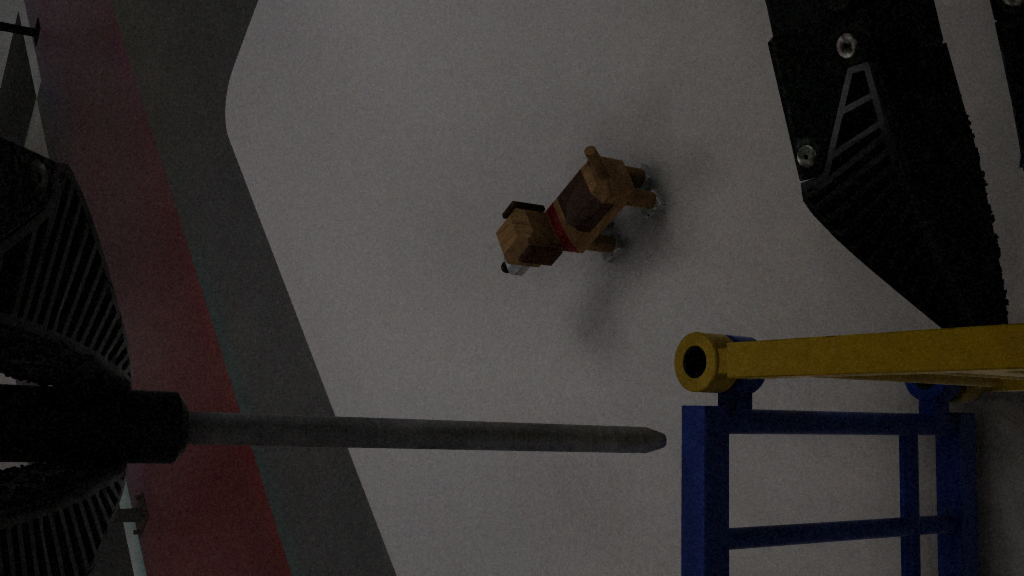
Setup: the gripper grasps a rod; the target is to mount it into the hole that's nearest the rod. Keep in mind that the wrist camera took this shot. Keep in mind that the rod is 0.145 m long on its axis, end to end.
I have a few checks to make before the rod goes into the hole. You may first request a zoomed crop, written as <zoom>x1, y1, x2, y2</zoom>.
<zoom>500, 246, 830, 576</zoom>
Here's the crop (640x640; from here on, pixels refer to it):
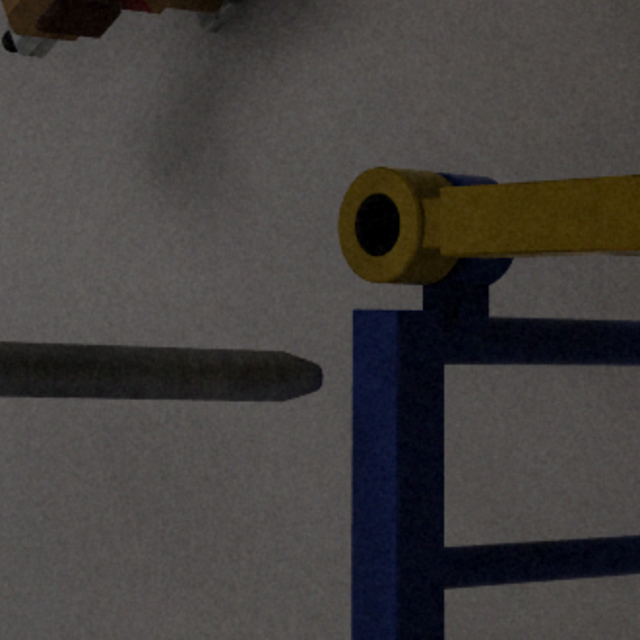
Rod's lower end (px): [314, 377]
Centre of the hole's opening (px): [377, 224]
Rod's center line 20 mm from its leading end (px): [175, 373]
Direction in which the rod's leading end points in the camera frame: [0.86, 0.09, 0.50]
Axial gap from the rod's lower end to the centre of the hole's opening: 6.2 mm
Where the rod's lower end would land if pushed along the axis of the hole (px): [352, 377]
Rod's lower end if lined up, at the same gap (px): [339, 222]
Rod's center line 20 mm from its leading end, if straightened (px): [184, 377]
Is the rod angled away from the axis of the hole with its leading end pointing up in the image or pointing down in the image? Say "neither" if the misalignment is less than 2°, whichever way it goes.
neither
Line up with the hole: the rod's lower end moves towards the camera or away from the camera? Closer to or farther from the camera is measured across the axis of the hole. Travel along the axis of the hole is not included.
Towards
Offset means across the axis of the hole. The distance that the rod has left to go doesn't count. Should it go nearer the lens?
Yes
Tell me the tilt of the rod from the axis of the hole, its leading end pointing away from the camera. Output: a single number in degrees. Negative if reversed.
-5.2
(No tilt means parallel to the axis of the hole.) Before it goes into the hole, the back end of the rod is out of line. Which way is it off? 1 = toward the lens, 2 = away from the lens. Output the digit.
2
